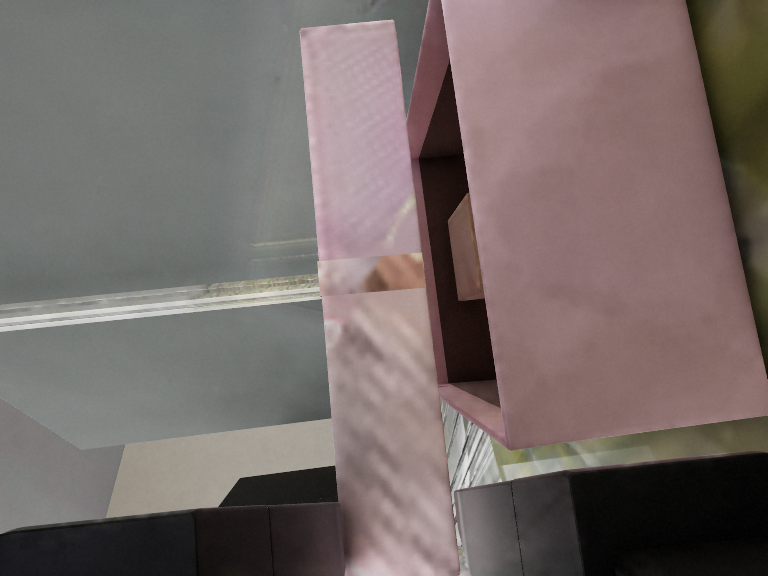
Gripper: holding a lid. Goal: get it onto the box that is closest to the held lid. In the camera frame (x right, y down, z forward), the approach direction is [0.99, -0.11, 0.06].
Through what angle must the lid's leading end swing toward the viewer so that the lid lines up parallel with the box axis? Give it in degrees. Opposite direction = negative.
-4

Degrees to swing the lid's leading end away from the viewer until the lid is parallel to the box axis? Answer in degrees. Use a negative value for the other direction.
4

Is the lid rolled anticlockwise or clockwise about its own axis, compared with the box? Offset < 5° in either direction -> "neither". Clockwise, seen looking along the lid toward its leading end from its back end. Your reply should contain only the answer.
neither

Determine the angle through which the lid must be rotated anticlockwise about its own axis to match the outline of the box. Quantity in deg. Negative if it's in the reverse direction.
-1

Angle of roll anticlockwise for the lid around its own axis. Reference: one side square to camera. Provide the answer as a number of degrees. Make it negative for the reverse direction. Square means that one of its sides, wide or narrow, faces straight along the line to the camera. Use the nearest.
6

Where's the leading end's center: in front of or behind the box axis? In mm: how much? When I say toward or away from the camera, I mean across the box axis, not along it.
Unclear from this view: somewhere between 6.0 mm in front and 5.0 mm behind. A closer look or another angle would help.

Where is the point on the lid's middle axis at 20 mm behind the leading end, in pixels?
[368, 304]

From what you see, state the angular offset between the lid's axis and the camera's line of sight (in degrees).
87°

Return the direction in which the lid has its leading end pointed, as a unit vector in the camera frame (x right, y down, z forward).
[0.99, -0.11, -0.01]

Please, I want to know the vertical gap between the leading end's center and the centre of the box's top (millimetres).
10.6 mm

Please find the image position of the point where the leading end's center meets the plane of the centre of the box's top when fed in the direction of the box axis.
[436, 296]
